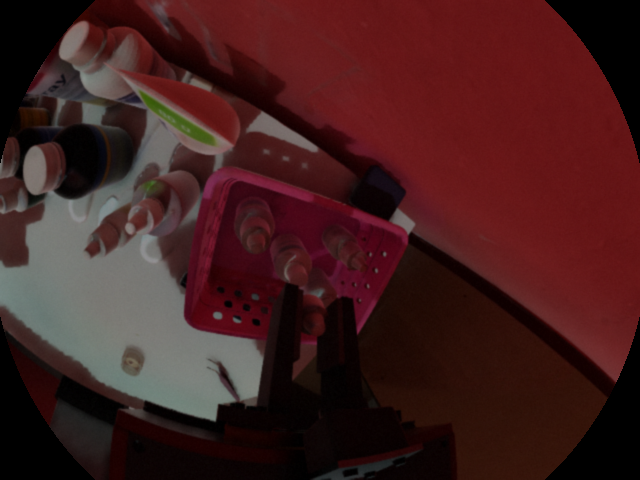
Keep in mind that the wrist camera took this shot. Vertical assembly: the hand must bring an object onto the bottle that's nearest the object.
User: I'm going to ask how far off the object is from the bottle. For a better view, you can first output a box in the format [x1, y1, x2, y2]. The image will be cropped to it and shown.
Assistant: [200, 230, 340, 370]
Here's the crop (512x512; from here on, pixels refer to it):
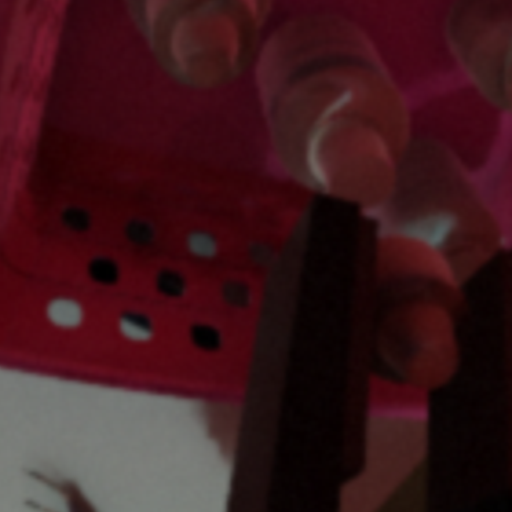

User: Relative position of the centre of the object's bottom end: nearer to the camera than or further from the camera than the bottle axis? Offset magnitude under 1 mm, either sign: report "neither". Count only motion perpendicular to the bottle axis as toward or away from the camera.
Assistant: Nearer

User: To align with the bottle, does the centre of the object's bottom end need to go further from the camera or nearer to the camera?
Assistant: Further

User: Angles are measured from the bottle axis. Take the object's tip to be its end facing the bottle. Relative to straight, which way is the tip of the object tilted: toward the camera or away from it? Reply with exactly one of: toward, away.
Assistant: away

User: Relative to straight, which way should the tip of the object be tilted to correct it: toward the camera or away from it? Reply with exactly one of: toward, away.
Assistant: toward

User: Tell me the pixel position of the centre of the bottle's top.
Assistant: (362, 183)

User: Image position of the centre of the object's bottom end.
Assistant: (391, 290)

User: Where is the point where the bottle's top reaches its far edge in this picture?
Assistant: (372, 208)

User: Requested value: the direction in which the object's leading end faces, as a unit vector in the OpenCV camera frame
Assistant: [-0.26, -0.12, 0.96]

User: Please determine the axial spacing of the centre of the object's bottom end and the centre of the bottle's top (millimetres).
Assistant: 34.2 mm

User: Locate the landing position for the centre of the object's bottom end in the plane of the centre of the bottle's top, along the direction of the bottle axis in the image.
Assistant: (346, 178)

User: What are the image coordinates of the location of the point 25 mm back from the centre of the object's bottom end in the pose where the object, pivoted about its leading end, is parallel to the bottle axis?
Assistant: (437, 403)

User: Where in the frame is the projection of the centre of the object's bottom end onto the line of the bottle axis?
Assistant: (410, 295)

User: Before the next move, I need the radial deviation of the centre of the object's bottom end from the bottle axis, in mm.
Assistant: 3.6 mm
